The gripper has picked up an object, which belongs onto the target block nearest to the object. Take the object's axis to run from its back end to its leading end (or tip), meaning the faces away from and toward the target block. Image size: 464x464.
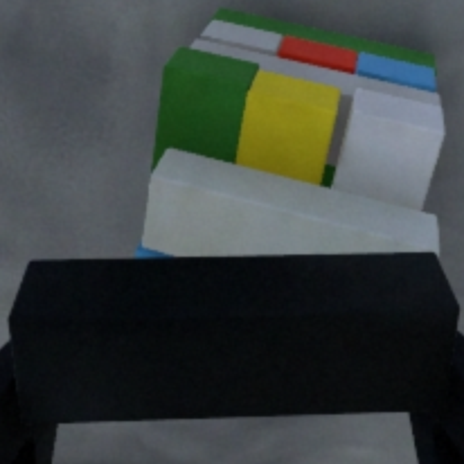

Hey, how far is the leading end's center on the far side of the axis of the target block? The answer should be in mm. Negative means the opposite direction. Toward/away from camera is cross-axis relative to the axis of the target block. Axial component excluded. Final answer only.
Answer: 2.3

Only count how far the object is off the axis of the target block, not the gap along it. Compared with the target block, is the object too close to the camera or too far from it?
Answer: Too far

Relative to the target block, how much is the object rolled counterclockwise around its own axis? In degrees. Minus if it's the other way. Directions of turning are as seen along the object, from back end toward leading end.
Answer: 8

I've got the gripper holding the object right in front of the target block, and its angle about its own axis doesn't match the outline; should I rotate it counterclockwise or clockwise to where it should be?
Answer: Rotate it 8° clockwise.

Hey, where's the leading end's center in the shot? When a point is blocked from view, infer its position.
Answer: (234, 305)

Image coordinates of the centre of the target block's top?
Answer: (284, 138)

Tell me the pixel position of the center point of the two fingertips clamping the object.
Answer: (234, 345)

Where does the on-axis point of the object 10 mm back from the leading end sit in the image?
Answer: (237, 367)

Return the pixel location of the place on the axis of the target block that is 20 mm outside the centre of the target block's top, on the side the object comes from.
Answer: (265, 201)

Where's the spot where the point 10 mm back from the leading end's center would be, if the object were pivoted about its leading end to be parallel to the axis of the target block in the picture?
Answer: (216, 365)

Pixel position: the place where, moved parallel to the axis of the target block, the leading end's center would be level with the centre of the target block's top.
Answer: (282, 149)
